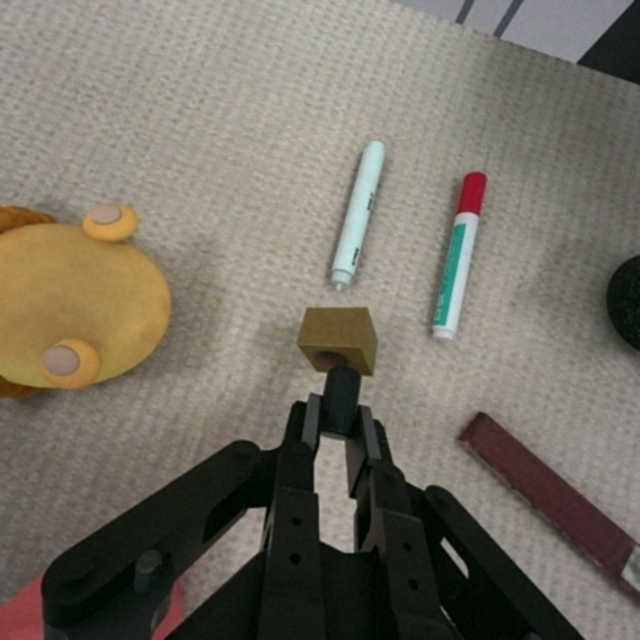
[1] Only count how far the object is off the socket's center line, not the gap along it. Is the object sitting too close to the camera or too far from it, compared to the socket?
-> Too close

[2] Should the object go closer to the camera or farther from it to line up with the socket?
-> Farther

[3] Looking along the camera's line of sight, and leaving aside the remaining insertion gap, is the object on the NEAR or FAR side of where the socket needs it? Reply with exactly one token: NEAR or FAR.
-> NEAR

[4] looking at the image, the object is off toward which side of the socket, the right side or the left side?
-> the right side

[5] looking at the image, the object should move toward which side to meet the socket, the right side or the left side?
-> the left side
